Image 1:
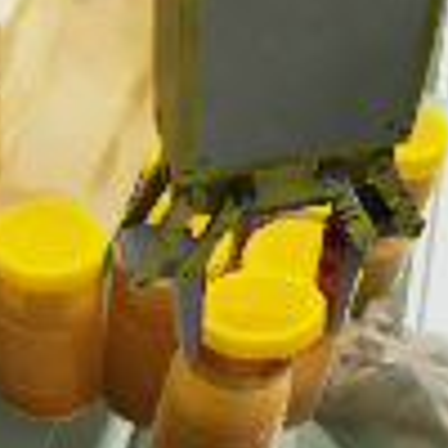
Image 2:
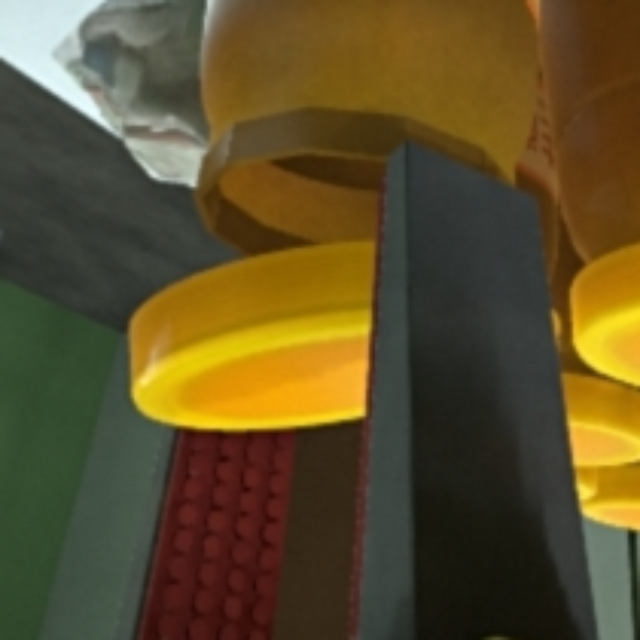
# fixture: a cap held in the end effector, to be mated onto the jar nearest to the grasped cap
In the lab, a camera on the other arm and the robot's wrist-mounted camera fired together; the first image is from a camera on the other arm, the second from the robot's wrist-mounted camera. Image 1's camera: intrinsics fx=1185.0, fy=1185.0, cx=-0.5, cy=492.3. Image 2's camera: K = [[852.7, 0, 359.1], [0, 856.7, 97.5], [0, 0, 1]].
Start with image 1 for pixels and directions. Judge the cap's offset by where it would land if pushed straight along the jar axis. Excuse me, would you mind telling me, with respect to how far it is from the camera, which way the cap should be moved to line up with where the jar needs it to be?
Nearer the camera
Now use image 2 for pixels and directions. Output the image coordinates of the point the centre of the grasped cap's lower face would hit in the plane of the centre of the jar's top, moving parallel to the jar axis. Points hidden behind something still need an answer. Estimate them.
[330, 241]
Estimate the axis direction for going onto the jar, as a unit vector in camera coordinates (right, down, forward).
[0.12, -0.83, 0.54]
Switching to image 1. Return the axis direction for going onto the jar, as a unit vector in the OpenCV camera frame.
[-0.02, 0.59, 0.81]
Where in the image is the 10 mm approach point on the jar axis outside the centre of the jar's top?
[243, 326]
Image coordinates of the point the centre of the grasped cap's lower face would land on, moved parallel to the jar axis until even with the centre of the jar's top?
[253, 340]
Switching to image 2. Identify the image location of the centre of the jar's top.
[353, 230]
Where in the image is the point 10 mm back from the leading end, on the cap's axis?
[327, 378]
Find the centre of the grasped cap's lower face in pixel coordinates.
[320, 315]
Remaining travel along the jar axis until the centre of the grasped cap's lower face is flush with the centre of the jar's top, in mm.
12.7 mm
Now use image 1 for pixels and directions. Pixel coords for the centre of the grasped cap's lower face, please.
[258, 321]
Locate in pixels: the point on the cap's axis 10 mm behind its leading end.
[259, 303]
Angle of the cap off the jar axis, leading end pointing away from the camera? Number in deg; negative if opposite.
-9
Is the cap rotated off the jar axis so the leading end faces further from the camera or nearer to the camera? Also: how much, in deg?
9 degrees nearer
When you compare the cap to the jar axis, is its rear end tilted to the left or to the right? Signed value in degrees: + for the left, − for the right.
12
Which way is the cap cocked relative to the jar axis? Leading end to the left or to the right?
right
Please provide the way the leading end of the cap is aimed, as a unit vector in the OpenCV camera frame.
[0.13, 0.74, 0.66]
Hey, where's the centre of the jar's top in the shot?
[239, 341]
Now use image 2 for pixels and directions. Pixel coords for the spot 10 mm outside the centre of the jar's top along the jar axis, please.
[345, 289]
